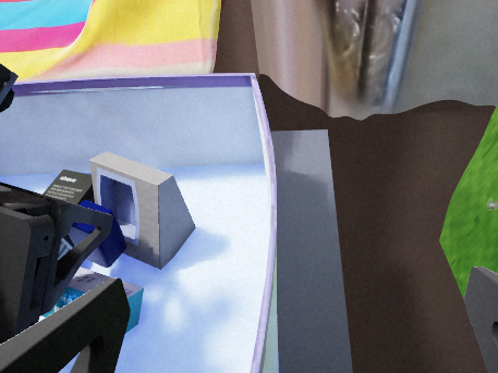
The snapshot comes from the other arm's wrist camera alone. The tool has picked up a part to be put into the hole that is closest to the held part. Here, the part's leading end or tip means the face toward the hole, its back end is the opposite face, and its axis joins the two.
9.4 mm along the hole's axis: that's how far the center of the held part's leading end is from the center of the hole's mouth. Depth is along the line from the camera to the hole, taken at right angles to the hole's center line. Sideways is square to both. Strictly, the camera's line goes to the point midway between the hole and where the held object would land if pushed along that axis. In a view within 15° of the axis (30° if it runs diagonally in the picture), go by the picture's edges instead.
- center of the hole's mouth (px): (118, 208)
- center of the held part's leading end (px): (107, 223)
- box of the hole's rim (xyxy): [98, 173, 137, 240]
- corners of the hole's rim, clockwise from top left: (98, 173), (133, 187), (137, 240), (103, 226)
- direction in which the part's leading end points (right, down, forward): [0.36, -0.62, 0.70]
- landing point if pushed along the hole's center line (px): (116, 217)
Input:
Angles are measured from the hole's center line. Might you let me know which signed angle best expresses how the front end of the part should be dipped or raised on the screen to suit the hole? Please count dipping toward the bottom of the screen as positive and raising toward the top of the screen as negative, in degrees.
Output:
+12°
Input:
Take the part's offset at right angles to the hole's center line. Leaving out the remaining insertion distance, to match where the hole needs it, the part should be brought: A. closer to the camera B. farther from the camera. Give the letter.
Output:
A
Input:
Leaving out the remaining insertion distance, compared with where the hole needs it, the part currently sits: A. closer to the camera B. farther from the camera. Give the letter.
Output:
B
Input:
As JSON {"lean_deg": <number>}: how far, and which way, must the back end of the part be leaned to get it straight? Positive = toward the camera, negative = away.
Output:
{"lean_deg": 11}
